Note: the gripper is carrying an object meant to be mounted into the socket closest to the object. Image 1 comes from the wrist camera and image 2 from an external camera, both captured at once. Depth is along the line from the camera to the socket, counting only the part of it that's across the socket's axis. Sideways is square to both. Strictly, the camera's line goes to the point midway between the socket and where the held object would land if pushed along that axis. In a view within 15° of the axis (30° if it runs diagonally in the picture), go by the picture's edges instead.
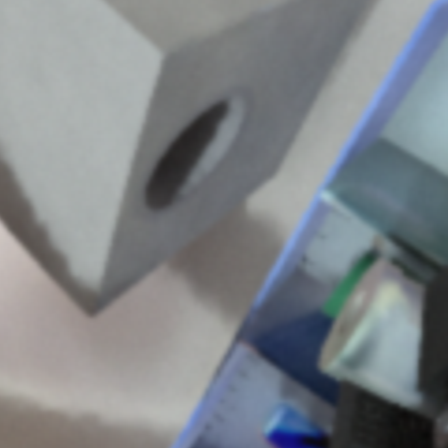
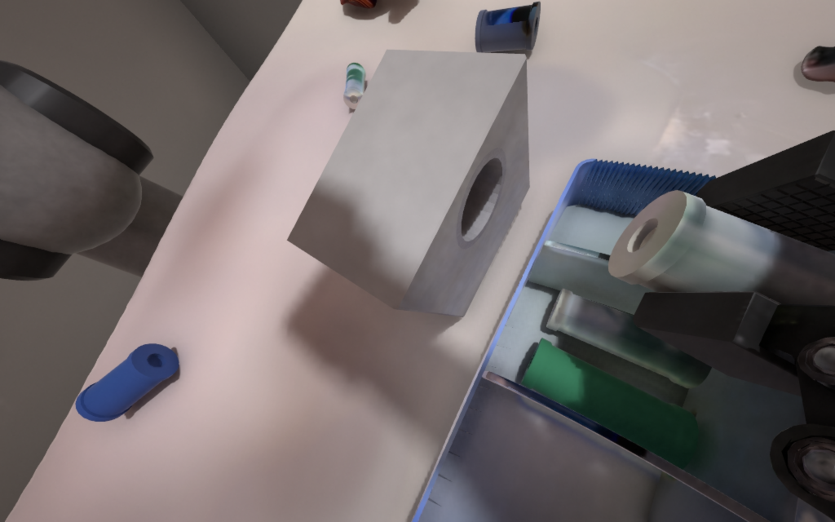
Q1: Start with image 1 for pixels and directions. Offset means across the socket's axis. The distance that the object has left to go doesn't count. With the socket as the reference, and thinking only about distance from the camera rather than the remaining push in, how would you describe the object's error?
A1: Closer to the camera than the target
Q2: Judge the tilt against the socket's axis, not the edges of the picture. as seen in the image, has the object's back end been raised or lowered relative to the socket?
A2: it's been raised.
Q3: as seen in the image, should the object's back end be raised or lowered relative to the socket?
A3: it should be lowered.
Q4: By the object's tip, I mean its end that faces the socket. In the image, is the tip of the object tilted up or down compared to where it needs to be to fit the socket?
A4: down
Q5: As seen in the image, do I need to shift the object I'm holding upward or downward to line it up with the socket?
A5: upward
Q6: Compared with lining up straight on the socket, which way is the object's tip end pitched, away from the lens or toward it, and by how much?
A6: Toward the lens, 11°
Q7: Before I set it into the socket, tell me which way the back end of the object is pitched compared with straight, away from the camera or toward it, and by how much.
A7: Away from the camera by 11°
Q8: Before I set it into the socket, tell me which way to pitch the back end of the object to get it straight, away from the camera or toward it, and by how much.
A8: Toward the camera by 11°
